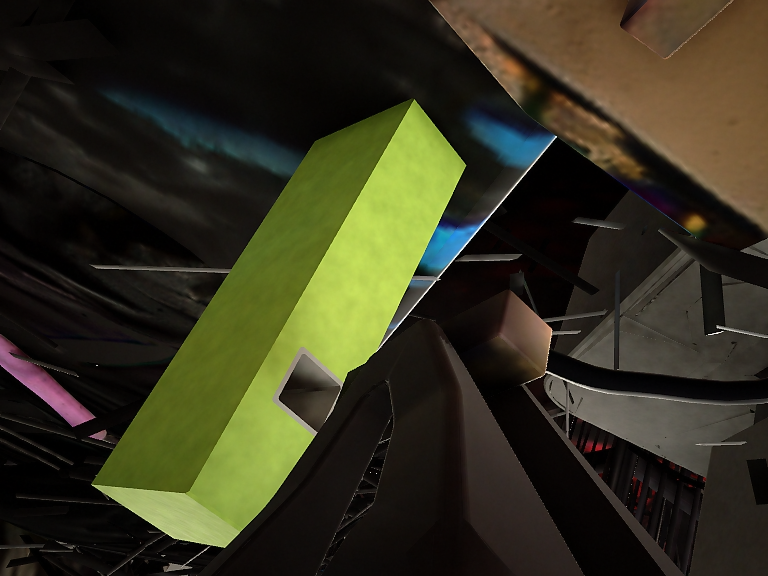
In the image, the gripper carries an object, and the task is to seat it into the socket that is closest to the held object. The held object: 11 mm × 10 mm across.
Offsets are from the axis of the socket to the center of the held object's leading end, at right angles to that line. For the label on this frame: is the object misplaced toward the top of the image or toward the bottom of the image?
Bottom
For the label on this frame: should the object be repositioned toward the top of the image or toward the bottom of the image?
Top
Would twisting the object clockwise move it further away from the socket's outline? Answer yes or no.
Yes
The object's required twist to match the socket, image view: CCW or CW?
CCW
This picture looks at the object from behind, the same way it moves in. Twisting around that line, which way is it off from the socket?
Clockwise.
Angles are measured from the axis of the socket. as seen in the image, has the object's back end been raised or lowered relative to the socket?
it's been raised.
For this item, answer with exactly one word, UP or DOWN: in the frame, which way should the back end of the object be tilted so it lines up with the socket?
DOWN
